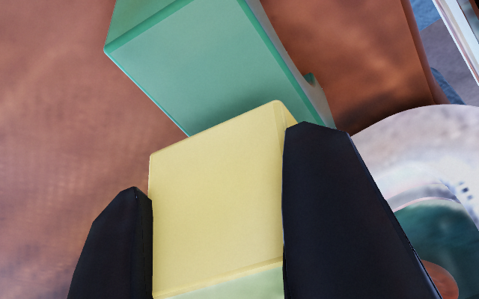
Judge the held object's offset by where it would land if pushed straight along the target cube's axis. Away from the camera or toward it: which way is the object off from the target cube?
away

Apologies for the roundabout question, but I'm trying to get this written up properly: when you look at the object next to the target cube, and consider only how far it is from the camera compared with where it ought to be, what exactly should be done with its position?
Move it closer to the camera

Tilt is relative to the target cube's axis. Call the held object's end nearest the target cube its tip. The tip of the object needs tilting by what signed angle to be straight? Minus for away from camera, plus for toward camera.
-8.2°
